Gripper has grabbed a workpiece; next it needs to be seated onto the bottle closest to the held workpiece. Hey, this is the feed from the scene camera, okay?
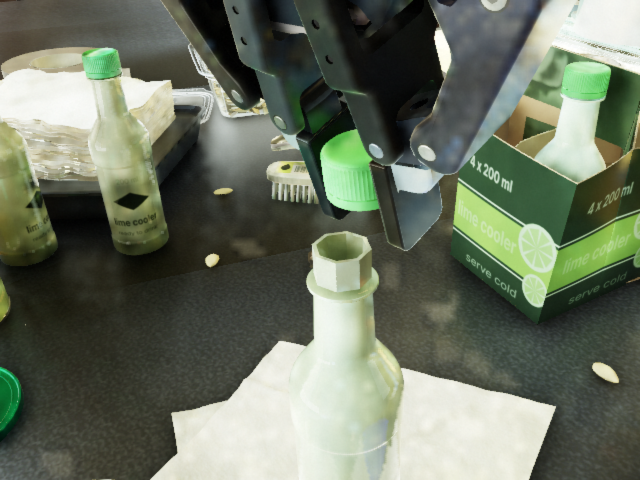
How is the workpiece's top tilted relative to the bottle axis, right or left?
Left
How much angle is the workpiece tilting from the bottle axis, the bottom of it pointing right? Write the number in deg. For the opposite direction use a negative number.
6
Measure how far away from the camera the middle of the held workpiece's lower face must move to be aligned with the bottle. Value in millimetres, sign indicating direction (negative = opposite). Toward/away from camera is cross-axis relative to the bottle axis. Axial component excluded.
1.8
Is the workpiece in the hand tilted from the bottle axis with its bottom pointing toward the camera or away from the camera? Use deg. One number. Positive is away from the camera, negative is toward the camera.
5
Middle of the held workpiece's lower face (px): [365, 188]
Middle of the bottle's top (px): [341, 246]
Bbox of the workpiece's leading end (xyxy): [326, 167, 405, 211]
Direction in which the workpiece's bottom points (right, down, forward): [0.14, 0.79, 0.59]
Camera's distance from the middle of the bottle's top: 21.5 cm
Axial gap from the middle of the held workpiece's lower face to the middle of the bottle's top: 23.5 mm
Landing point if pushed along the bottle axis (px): [365, 249]
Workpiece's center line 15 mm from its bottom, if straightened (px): [365, 146]
